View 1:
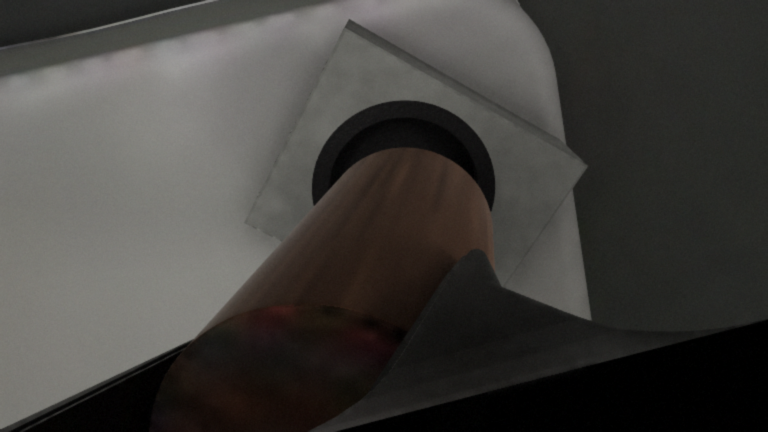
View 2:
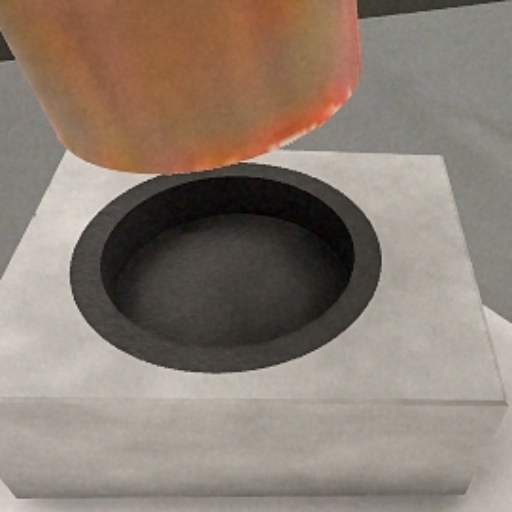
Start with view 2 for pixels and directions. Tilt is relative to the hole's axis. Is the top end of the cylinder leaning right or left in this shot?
Left.
